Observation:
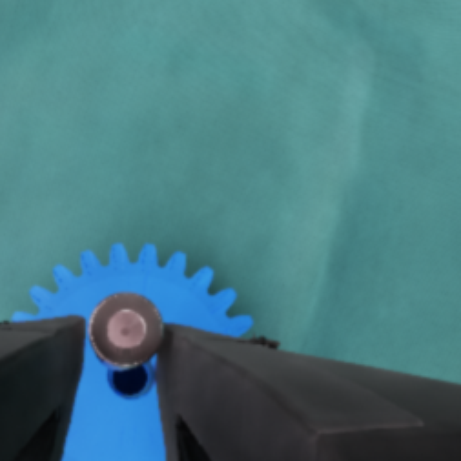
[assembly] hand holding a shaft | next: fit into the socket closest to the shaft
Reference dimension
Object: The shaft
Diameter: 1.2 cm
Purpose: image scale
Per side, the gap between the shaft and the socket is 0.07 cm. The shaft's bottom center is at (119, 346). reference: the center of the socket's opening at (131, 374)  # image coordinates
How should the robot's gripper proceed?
Shift the shaft 3.7 mm right and 6.4 mm down in the image. Then slide it straight in.

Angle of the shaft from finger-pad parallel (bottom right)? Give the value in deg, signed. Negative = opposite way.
-1.6
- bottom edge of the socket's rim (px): (132, 397)
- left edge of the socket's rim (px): (109, 374)
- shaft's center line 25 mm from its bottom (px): (121, 339)
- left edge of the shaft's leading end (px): (94, 346)
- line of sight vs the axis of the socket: 1.7°
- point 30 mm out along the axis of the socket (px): (134, 371)

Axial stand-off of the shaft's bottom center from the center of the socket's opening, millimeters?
Can't tell exactly when looking along the axis: about 18 to 35 mm. A side view would settle it.
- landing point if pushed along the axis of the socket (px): (119, 353)
